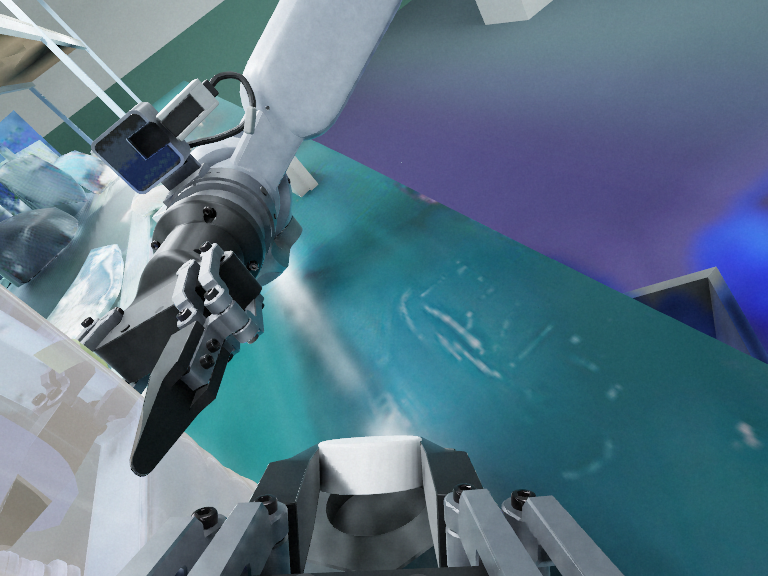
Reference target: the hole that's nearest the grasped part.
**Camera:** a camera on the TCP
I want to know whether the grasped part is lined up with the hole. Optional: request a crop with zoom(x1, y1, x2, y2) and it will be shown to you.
zoom(310, 376, 510, 576)
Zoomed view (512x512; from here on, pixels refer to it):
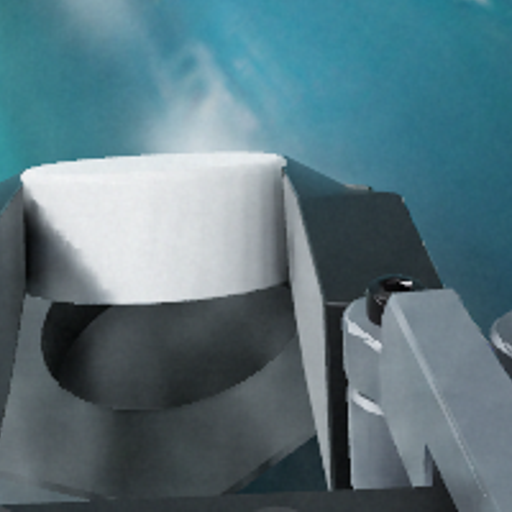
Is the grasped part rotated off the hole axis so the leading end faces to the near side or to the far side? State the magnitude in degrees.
Near side, 26.8°
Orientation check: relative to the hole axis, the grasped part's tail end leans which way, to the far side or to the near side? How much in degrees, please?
Far side, 26.8°
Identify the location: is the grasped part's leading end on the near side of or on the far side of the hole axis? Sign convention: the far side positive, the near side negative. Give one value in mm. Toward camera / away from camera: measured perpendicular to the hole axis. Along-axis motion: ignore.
-8
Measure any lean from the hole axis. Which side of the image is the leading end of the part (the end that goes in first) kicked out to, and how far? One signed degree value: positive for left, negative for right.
12.3°
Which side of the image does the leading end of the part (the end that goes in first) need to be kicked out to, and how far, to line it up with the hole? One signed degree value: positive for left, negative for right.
-12.3°
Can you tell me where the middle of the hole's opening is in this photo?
(174, 306)
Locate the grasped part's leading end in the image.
(159, 279)
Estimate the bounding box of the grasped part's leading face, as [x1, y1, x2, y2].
[21, 259, 295, 304]
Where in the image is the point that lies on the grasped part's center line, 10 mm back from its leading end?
(156, 202)
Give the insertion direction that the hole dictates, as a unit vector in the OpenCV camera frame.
[0.21, 0.95, 0.25]
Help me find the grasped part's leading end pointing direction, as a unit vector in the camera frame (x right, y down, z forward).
[0.05, 0.97, -0.23]
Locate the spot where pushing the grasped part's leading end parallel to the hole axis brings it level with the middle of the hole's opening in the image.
(175, 344)
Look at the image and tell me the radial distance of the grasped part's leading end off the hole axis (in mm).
8 mm
